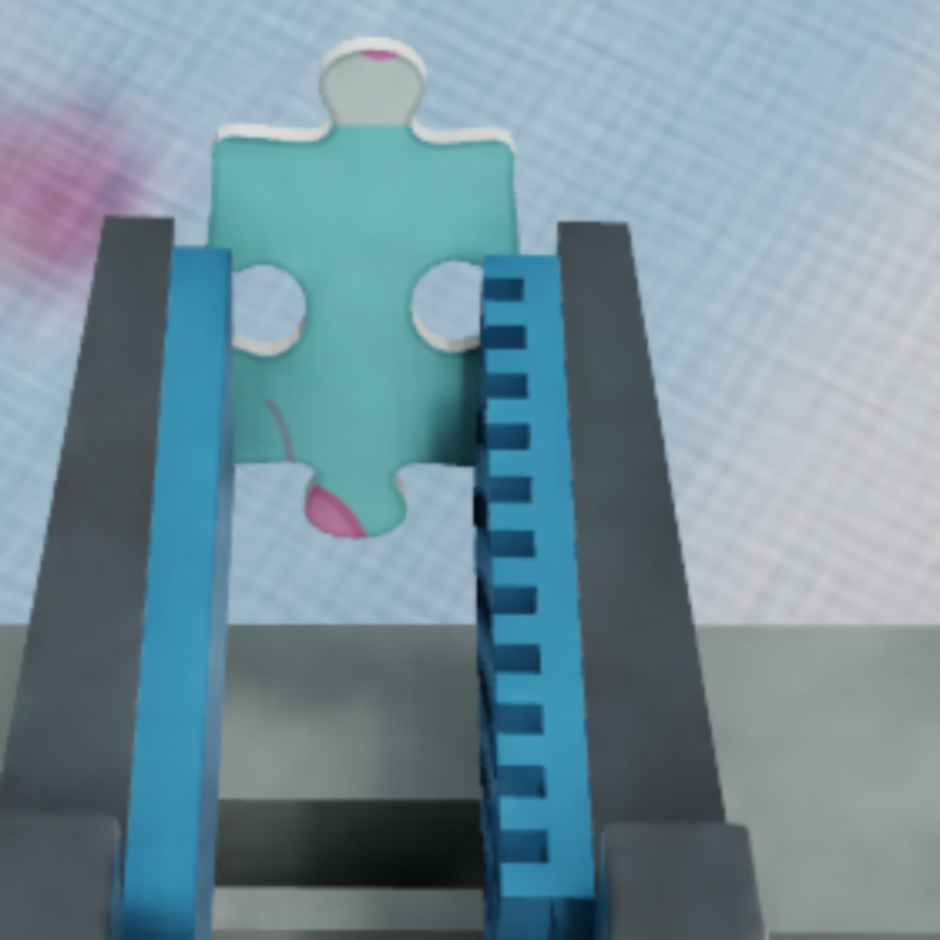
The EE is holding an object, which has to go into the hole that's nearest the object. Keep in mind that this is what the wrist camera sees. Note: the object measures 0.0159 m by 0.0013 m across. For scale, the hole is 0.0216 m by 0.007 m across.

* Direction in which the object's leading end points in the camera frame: [0.00, 0.83, 0.56]
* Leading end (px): [355, 532]
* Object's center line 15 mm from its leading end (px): [360, 291]
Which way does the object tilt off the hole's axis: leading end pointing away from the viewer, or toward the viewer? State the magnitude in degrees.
5 degrees toward
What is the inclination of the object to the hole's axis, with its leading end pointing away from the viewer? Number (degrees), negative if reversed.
-5
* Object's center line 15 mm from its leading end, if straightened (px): [352, 305]
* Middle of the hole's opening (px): [343, 843]
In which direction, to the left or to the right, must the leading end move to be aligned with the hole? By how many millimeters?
0.8 mm left
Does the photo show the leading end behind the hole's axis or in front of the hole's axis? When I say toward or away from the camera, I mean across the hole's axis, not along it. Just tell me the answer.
Behind
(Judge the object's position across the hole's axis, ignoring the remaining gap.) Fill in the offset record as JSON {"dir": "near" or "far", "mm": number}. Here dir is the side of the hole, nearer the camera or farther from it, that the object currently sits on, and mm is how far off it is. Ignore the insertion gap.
{"dir": "far", "mm": 4.9}
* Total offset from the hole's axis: 5.0 mm
